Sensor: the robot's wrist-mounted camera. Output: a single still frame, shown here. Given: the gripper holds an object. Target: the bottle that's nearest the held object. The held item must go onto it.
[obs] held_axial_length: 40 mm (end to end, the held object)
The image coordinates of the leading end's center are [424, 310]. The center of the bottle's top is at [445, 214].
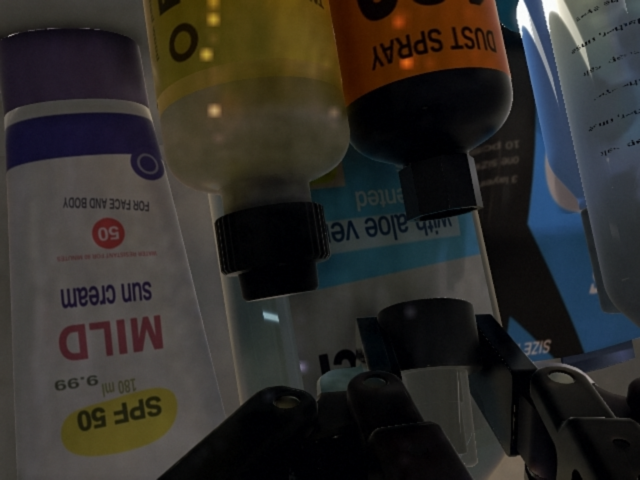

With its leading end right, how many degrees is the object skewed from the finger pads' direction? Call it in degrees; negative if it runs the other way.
-1
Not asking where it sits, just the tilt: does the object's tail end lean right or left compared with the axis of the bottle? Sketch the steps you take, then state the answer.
Leading end at [424, 310]
20 mm back along its center line: [433, 384]
If it were straight, that would be at [438, 384]
The difference has a component of 3.6 px left
At about 3.83 px/mm, that's 3.6 / 3.83 = 0.9 mm
Its tail end leans asin(0.9 / 20) = 3° that way, so its leading end points right
Answer: left
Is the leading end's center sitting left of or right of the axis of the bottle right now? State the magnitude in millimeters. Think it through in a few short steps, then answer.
Leading end at [424, 310], bottle at [445, 214]
Gap along the axis ≈ 24.7 mm
Pushed straight on, it lands at [408, 221]
Its miss has a component of 37.7 px left
Scale that way ≈ 3.69 px/mm
Offset = 37.7 / 3.69 = 10.2 mm
Answer: 10.2 mm left
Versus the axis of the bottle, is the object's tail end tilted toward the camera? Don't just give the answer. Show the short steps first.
If it were straight, the object would be seen about 92° from end-on
It's seen about 76° from end-on
Its tail end leans 92 - 76 = 16° toward the camera, so its leading end points away from the camera
Answer: yes
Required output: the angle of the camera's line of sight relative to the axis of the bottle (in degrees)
83
